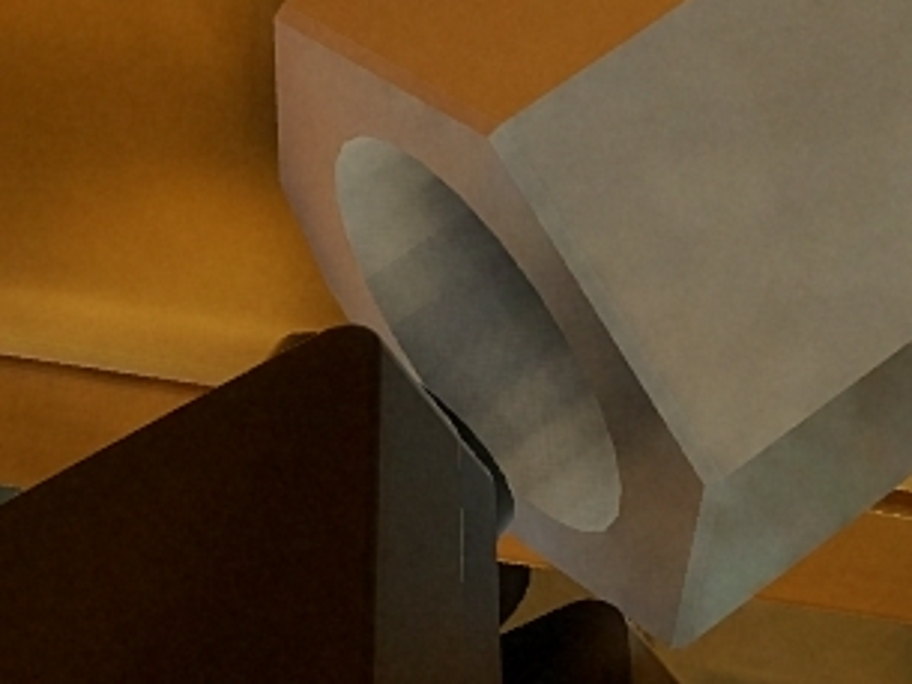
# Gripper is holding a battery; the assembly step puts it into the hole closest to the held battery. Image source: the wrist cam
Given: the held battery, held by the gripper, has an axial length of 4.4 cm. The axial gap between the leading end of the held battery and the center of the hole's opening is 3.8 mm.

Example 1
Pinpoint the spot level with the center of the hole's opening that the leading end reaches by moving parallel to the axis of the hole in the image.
(482, 369)
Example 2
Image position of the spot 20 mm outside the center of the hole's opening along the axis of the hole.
(3, 663)
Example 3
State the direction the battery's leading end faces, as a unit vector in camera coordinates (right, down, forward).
[0.55, -0.71, 0.44]
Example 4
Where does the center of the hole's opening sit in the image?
(474, 336)
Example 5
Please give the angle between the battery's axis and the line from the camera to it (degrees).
68°
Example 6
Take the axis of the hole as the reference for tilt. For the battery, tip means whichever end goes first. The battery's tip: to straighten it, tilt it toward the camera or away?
Toward, by 7°.
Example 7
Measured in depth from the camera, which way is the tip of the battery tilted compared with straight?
Away from the camera
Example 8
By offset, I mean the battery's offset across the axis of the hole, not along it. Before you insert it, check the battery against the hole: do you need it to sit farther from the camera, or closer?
Closer
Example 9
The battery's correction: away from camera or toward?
Toward the camera.
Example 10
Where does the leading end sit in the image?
(398, 428)
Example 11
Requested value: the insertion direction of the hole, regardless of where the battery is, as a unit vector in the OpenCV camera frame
[0.78, -0.52, 0.34]
